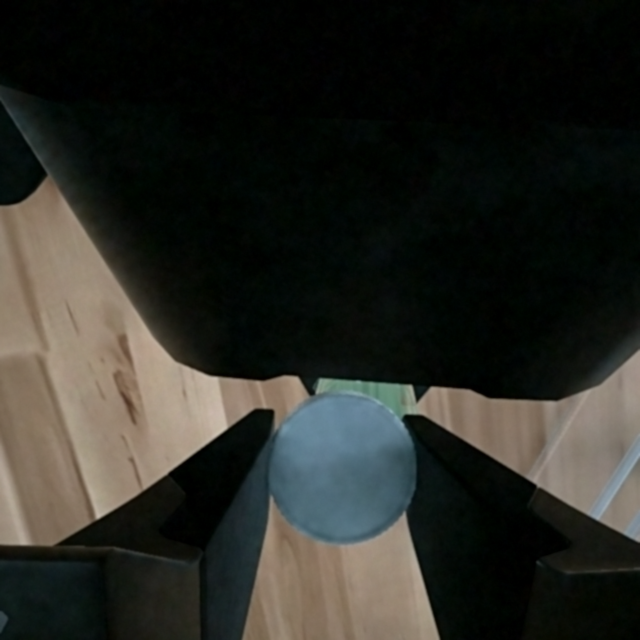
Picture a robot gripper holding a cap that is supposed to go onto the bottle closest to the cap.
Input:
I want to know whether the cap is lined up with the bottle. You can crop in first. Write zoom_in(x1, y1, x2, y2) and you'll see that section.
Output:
zoom_in(260, 300, 510, 550)
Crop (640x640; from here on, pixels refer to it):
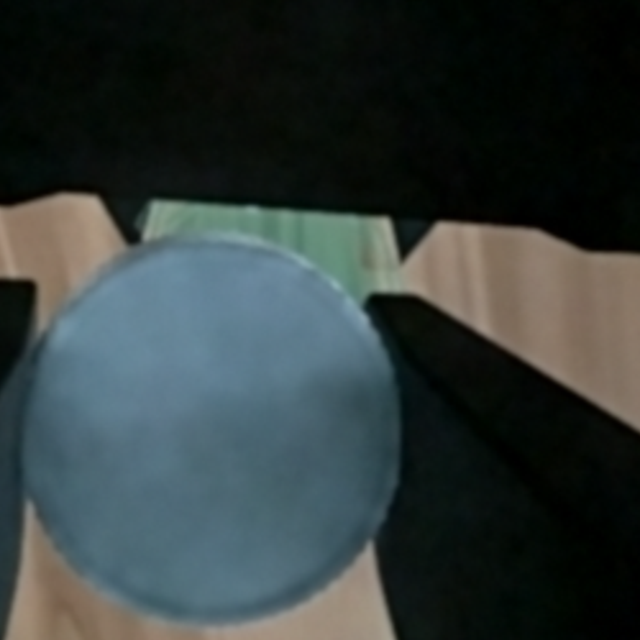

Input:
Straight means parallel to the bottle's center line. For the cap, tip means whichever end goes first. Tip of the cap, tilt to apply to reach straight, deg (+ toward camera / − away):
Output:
14°

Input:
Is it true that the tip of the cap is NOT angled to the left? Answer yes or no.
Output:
no

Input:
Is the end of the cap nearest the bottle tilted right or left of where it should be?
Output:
left

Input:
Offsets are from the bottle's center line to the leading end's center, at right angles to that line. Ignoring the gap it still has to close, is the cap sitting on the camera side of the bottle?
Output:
No

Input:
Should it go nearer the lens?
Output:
Yes
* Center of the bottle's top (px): (266, 318)
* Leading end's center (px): (205, 411)
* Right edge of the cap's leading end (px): (387, 418)
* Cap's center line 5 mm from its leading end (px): (210, 430)
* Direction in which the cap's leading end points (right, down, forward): [-0.03, 0.01, 1.00]
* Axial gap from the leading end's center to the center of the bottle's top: 14 mm
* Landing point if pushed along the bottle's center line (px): (212, 328)
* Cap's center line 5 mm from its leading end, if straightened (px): (202, 447)
